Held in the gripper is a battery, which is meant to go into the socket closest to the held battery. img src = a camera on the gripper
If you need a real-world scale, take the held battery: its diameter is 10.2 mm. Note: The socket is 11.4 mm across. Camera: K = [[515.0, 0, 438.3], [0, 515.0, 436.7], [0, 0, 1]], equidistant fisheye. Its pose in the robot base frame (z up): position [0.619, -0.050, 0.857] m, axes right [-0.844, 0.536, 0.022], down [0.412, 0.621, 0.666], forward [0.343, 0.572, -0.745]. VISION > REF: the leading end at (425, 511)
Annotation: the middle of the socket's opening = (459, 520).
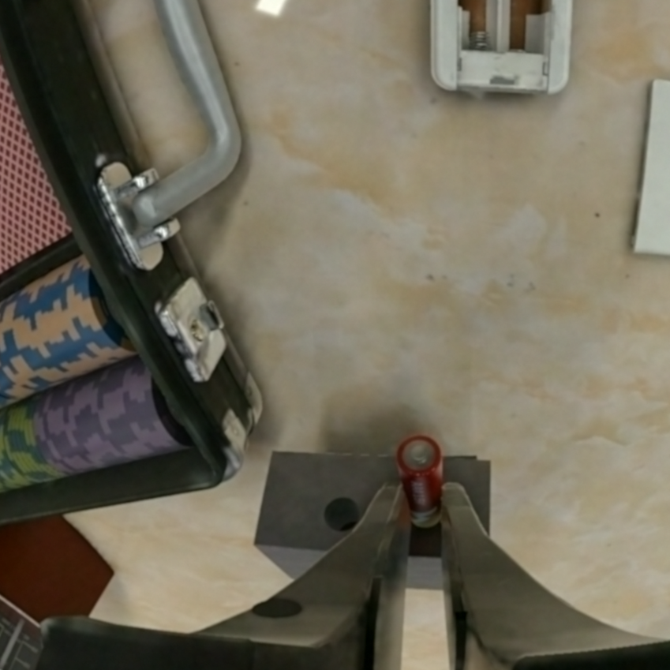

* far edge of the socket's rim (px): (458, 502)
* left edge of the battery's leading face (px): (408, 512)
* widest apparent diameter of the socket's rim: 38 px
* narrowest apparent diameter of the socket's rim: 35 px
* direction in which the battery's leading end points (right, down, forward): [0.01, 0.43, 0.90]
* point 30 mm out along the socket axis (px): (461, 479)
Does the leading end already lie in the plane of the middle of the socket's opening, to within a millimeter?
no
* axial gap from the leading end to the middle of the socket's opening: 3 mm
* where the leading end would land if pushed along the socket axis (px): (425, 515)
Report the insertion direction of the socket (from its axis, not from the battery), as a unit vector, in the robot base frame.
[0.49, 0.81, -0.32]
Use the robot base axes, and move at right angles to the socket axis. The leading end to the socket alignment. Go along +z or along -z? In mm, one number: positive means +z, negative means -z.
2
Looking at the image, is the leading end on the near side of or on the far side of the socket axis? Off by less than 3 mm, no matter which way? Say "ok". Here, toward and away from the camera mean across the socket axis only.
ok
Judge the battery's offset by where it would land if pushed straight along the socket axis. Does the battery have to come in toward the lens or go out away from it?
in
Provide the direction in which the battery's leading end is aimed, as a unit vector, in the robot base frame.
[0.48, 0.79, -0.39]
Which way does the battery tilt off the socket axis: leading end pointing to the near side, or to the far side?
far side
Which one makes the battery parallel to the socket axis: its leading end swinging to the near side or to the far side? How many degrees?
near side, 4 deg
